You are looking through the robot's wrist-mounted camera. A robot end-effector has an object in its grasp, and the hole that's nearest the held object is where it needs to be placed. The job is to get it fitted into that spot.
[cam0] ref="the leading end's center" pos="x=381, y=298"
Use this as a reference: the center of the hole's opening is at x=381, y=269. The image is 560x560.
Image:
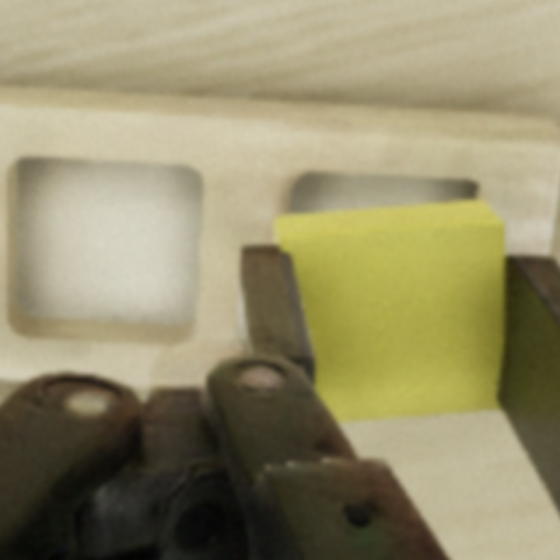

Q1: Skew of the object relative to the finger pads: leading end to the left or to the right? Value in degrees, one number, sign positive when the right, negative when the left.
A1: 0
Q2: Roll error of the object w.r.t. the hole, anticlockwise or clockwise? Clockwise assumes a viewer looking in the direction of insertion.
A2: anticlockwise
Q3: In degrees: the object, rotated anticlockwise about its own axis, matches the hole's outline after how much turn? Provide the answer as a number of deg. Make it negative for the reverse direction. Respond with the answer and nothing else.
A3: -7
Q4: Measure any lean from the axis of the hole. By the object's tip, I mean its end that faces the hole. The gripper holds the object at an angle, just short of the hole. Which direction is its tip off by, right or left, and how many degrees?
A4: Left, 4 degrees
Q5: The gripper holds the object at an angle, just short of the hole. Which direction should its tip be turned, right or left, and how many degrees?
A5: Right, 4 degrees
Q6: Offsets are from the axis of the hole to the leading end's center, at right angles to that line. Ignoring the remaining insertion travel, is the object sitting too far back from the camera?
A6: No.
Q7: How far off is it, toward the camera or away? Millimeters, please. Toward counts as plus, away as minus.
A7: +10 mm
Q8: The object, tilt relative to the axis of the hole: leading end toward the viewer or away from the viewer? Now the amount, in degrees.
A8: away, 1°
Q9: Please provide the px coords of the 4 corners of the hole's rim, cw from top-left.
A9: x=291, y=169, x=492, y=181, x=467, y=365, x=276, y=353
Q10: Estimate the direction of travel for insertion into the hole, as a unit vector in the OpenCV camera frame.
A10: [0.04, -0.30, 0.95]
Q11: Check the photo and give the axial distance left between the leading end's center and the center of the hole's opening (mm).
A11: 32 mm
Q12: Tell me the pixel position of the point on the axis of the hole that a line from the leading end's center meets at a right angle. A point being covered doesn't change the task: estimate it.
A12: x=407, y=352
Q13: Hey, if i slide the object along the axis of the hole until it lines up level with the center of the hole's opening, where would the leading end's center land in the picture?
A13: x=359, y=222
